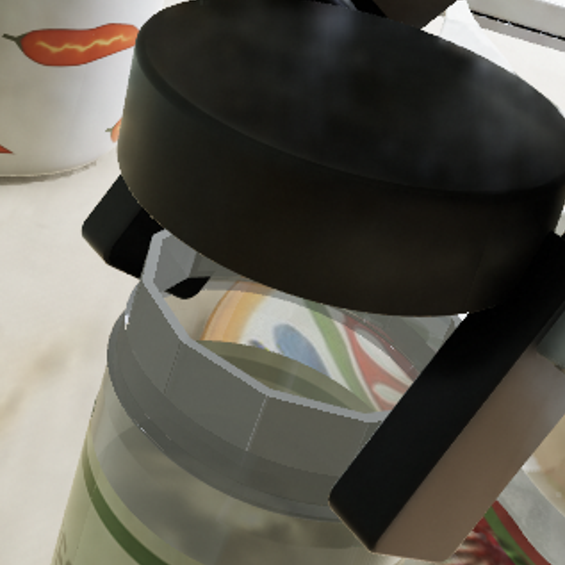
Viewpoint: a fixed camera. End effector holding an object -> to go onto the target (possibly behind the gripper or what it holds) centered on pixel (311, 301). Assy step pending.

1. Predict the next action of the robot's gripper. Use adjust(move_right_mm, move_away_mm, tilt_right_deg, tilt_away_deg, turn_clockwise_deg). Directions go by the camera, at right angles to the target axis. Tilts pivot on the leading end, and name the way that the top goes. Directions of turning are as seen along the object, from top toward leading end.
adjust(2.8, 5.4, 3, 4, 0)
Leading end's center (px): [330, 183]
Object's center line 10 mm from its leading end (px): [353, 106]
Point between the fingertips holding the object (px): [230, 398]
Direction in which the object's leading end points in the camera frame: [-0.22, 0.88, 0.42]
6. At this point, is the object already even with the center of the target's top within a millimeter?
No
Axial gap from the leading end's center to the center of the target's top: 18.4 mm
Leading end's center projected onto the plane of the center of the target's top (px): [283, 313]
